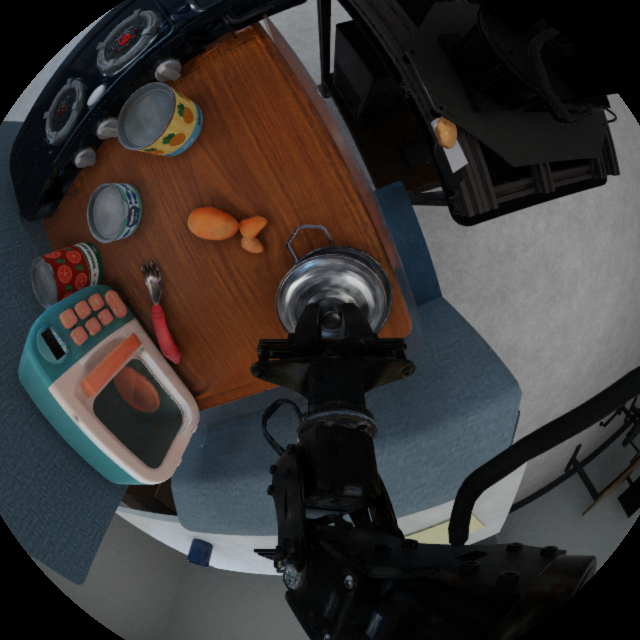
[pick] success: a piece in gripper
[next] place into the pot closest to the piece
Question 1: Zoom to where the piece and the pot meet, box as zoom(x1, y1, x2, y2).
zoom(220, 200, 420, 400)
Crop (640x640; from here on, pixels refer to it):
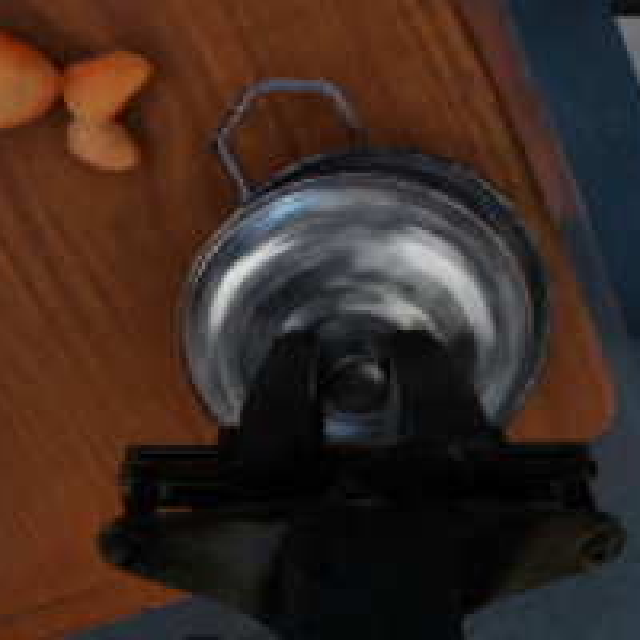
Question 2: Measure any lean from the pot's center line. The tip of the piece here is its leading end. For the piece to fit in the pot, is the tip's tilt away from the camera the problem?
No
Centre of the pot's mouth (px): [376, 325]
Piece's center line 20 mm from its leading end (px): [359, 381]
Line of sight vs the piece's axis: 30°
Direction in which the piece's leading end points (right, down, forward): [0.03, -0.55, 0.84]
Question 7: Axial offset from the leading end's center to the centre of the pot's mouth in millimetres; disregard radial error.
Hard to tell at this size: probably 0 to 12 mm. A closer look would help.
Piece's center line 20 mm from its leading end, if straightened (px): [359, 370]
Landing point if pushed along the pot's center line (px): [357, 329]
